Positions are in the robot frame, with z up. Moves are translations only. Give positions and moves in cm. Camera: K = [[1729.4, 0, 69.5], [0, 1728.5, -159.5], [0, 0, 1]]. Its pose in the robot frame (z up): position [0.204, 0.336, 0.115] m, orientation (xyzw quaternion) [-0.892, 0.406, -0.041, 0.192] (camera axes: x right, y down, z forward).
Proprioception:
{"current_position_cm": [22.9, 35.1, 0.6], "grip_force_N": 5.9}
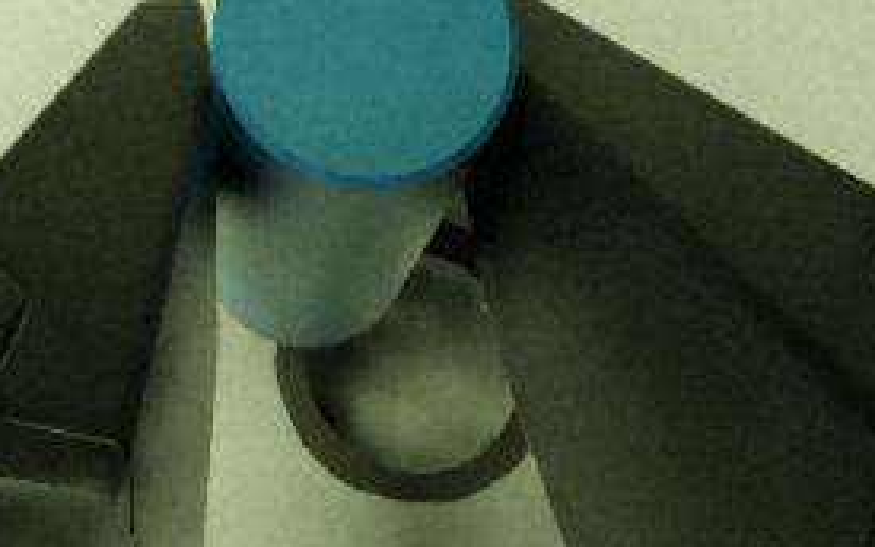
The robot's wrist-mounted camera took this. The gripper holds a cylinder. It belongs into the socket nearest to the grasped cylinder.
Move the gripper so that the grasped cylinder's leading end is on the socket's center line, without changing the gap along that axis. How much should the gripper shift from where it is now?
[0.0, -1.2, 0.0]
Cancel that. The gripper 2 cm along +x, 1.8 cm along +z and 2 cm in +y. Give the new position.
[24.9, 37.1, 2.4]
